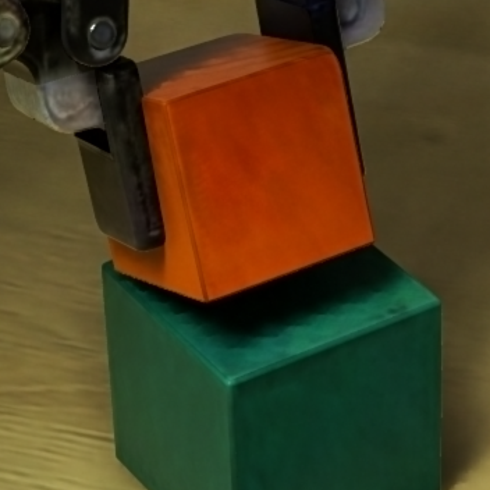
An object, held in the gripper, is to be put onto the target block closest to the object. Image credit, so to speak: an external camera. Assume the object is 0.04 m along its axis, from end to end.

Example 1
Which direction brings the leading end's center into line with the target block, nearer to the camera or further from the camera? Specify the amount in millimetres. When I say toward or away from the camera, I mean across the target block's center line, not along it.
further, 3.2 mm

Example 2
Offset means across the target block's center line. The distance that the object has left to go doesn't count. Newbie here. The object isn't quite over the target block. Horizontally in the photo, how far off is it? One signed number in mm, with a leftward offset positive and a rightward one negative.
+5.0 mm

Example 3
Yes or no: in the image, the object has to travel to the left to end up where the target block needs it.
No

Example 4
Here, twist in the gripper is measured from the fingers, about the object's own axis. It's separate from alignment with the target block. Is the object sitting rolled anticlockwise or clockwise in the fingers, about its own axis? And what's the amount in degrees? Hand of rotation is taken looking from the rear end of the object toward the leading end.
anticlockwise, 1.2 degrees

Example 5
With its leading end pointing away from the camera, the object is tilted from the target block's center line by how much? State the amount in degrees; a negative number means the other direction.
-17.1

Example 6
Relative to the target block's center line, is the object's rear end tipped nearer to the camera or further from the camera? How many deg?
further, 17.1 degrees

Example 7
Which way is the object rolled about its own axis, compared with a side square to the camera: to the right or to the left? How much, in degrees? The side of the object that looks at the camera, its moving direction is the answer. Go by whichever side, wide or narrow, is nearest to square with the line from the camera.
right, 26.3 degrees

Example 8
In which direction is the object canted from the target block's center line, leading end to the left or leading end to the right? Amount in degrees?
right, 9.3 degrees

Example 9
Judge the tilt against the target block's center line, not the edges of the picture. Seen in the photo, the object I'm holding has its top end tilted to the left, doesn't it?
Yes

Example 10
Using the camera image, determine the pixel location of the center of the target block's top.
(269, 279)

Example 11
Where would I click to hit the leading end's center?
(243, 257)

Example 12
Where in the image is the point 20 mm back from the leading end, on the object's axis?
(223, 161)

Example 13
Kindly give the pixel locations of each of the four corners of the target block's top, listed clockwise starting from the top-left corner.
(97, 261), (306, 186), (444, 297), (227, 383)

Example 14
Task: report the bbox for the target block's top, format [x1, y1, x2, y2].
[97, 186, 444, 383]

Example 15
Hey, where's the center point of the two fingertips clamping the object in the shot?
(230, 211)

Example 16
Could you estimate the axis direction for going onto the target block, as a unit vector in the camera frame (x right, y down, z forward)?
[-0.01, 0.84, 0.55]

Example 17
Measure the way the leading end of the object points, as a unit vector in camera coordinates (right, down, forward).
[0.18, 0.94, 0.28]

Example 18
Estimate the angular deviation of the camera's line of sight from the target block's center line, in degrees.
55.7 degrees

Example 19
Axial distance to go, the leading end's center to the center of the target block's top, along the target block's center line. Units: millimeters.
7.6 mm

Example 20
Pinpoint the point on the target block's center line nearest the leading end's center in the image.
(268, 247)

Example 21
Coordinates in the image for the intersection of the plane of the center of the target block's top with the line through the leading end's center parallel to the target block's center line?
(244, 289)
